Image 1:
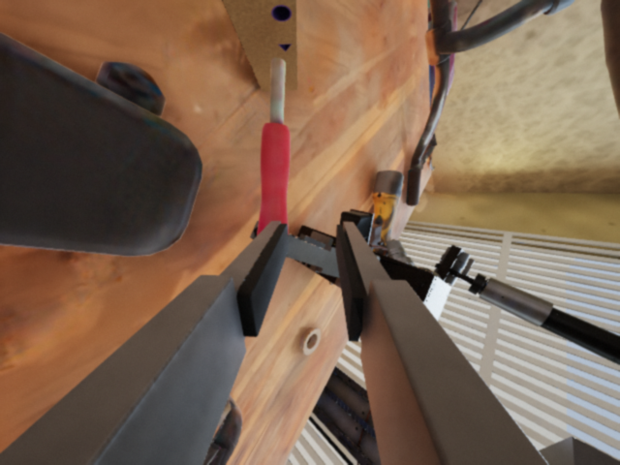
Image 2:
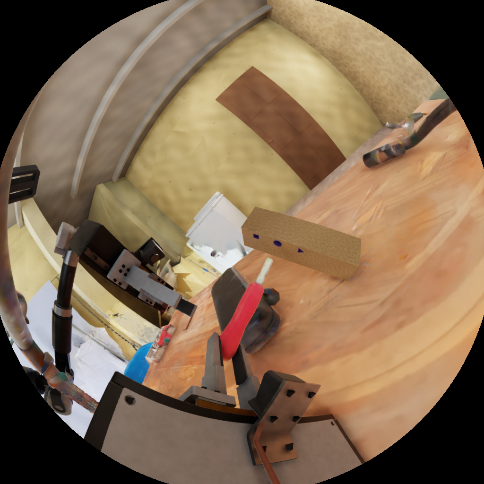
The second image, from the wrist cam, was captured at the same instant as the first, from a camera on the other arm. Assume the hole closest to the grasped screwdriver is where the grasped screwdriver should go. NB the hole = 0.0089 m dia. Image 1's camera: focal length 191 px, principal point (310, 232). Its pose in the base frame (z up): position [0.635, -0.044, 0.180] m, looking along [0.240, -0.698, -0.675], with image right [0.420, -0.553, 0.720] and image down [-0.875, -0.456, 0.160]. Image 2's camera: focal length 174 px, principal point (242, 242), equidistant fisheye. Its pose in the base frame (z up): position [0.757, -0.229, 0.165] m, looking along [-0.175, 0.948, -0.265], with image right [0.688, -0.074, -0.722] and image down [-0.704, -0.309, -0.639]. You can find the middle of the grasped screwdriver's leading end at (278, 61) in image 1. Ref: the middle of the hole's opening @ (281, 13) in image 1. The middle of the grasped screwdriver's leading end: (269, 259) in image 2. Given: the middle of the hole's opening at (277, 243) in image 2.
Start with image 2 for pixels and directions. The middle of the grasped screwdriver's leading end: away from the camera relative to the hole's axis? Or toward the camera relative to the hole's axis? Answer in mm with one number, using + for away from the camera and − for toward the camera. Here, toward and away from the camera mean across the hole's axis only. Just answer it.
+3.8
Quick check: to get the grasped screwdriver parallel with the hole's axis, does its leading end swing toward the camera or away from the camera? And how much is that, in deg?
away, 8°
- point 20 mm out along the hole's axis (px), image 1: (285, 61)
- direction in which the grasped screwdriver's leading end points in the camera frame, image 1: [0.08, -0.96, -0.27]
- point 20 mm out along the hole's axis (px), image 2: (270, 257)
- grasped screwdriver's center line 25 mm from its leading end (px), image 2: (260, 280)
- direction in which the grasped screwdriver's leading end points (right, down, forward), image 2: [0.45, -0.80, 0.39]
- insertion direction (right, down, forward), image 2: [0.46, -0.73, 0.50]
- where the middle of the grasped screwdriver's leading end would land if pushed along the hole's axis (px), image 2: (276, 245)
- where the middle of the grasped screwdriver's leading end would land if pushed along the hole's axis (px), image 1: (274, 12)
